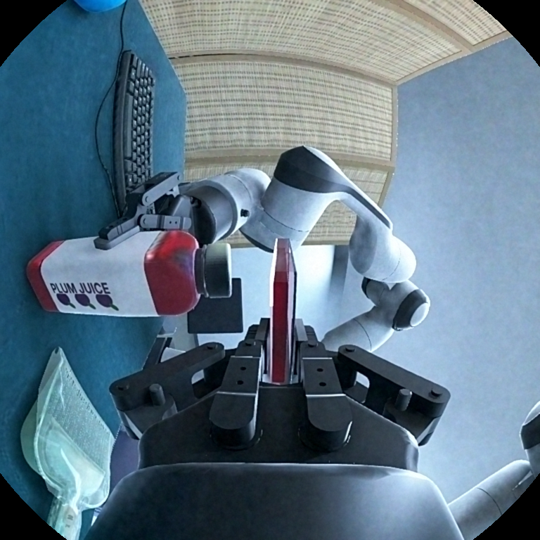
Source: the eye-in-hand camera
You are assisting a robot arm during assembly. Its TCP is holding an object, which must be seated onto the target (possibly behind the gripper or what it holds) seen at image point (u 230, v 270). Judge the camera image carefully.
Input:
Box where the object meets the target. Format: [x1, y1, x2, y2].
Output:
[210, 170, 420, 380]
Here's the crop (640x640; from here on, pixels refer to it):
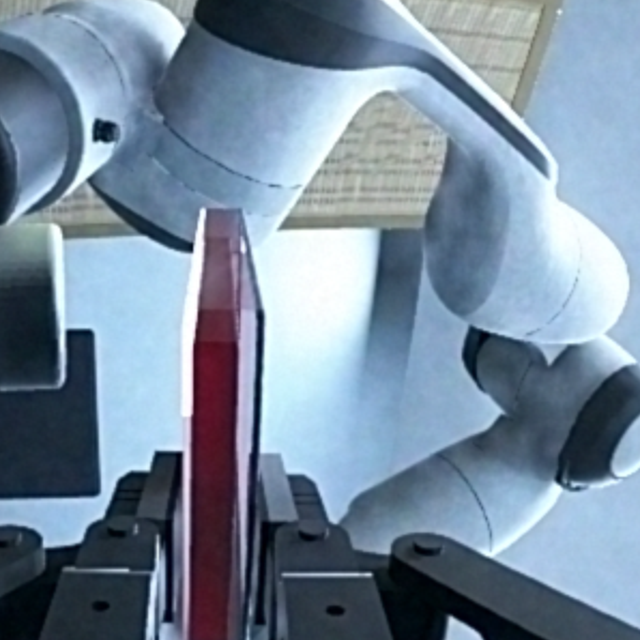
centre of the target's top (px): [62, 305]
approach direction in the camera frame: [-0.99, 0.02, -0.14]
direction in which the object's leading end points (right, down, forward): [-1.00, -0.02, 0.05]
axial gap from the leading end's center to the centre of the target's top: 35 mm
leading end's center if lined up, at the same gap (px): [194, 303]
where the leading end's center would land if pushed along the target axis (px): [65, 403]

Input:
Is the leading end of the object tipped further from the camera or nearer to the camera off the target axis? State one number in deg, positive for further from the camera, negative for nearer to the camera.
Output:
11

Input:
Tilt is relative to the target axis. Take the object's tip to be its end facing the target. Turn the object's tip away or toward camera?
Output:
toward

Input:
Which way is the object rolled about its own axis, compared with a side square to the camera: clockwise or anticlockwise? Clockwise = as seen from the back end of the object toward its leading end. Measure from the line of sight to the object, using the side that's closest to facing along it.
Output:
anticlockwise

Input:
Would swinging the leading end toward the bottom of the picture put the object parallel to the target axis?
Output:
yes

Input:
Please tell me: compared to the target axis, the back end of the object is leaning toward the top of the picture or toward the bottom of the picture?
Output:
down
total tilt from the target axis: 11°
